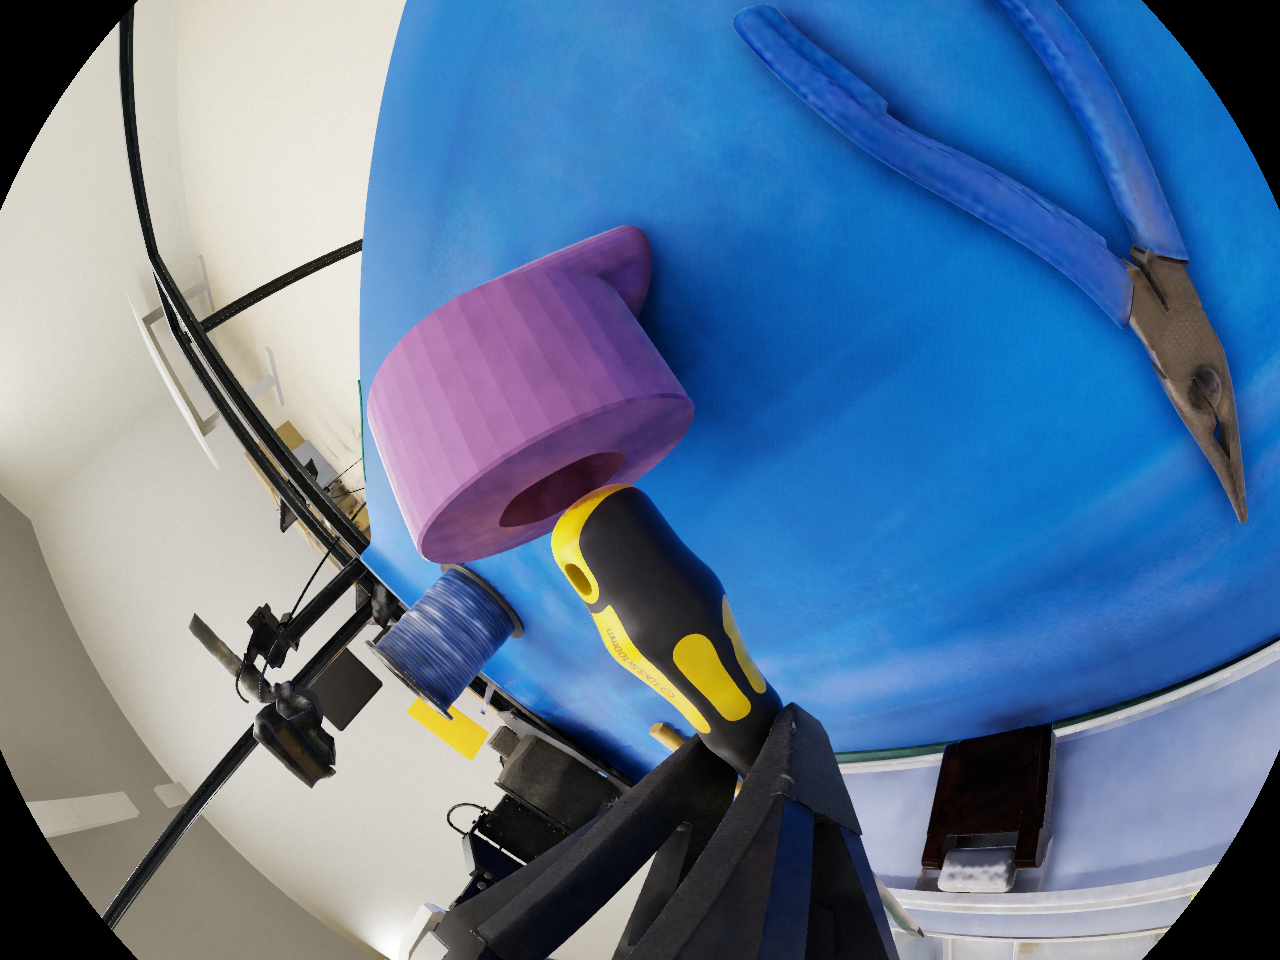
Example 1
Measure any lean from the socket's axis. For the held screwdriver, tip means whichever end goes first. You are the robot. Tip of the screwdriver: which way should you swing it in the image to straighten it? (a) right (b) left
a
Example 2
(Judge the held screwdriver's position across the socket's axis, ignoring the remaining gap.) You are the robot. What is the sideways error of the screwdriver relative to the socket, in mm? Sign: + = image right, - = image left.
+2.8 mm
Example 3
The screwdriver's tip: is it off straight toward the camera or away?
Toward, by 7°.
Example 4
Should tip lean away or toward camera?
away
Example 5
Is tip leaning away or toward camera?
toward
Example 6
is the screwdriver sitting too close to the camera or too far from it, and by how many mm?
too far from the camera, 3.0 mm
